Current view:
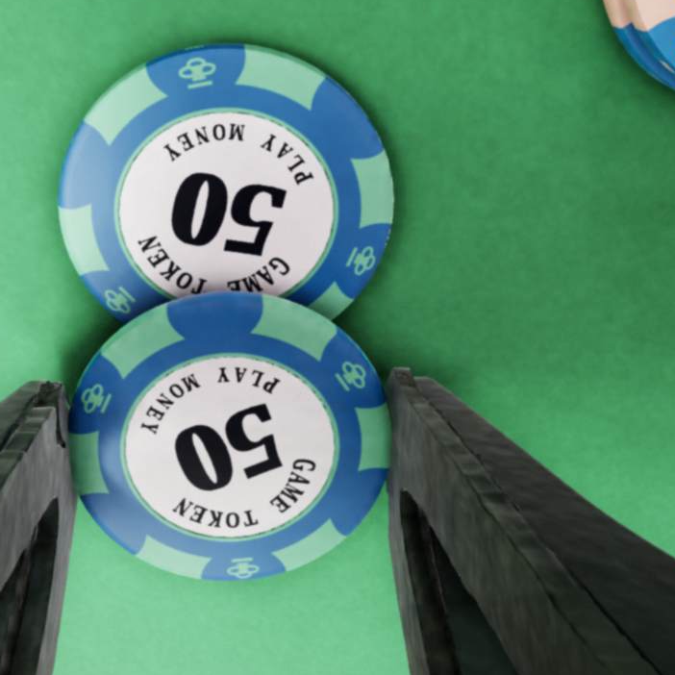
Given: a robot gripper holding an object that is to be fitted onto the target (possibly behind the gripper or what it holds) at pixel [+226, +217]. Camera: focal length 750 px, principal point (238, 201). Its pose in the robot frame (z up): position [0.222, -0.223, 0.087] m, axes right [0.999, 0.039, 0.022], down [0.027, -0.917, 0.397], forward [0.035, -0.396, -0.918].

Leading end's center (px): (229, 435)
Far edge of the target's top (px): (228, 358)
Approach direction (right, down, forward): [-0.02, -0.40, 0.92]
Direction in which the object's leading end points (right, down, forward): [-0.02, -0.29, 0.96]
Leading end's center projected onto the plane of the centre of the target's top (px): (229, 404)
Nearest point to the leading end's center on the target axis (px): (226, 239)
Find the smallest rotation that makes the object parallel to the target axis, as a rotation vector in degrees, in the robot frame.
[6, 0, 0]
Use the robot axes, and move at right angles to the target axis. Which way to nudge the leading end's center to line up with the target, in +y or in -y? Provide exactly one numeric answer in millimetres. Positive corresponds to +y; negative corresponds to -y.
+27.2
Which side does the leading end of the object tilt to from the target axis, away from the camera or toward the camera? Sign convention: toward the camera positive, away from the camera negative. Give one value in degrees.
-6
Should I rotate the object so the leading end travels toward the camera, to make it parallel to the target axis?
Yes
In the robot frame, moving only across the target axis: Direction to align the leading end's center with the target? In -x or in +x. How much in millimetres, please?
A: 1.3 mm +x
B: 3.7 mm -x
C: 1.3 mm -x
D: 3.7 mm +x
C
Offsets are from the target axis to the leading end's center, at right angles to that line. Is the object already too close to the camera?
No
